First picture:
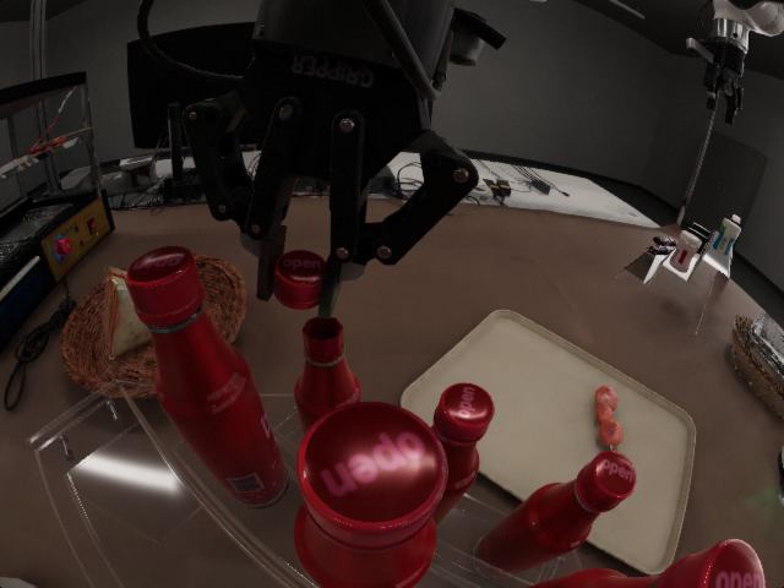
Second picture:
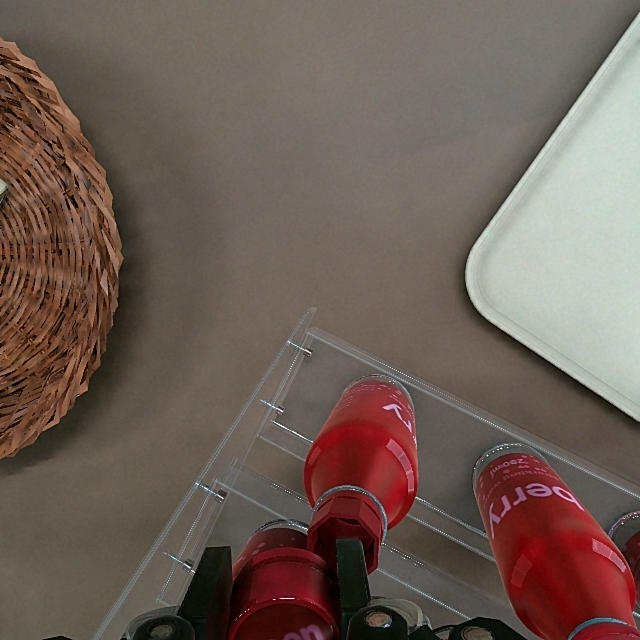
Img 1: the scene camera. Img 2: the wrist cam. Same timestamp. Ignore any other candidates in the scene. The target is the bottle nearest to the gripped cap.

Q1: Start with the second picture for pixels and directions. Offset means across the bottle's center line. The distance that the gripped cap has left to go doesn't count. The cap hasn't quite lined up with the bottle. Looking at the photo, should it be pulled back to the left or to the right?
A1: It should be pulled back to the right.

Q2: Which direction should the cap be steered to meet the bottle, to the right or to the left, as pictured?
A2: It should be steered to the right.

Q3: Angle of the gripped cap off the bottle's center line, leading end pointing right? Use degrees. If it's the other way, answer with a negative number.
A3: -13

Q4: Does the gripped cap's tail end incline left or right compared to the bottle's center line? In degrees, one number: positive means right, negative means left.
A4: 13

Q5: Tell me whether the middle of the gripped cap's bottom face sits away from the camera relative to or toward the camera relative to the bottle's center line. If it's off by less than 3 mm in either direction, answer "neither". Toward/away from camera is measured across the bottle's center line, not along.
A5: away

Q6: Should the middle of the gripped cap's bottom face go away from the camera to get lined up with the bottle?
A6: no

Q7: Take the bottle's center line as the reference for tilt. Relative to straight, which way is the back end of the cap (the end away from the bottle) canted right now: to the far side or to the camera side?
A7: Far side

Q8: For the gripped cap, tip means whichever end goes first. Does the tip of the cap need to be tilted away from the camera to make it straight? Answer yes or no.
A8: yes
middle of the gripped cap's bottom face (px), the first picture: (300, 289)
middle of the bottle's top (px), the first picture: (322, 328)
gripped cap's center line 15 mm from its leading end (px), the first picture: (301, 269)
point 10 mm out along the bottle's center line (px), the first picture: (321, 315)
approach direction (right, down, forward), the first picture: [-0.09, 0.81, 0.58]
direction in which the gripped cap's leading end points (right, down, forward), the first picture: [-0.25, 0.67, 0.70]
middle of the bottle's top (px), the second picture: (342, 548)
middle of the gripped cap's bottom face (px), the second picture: (286, 596)
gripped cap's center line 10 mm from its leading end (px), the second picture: (285, 624)
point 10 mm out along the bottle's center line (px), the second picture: (338, 565)
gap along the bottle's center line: 26.5 mm
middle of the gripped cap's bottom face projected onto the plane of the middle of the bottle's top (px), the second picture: (305, 548)
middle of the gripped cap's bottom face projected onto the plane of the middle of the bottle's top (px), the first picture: (303, 325)
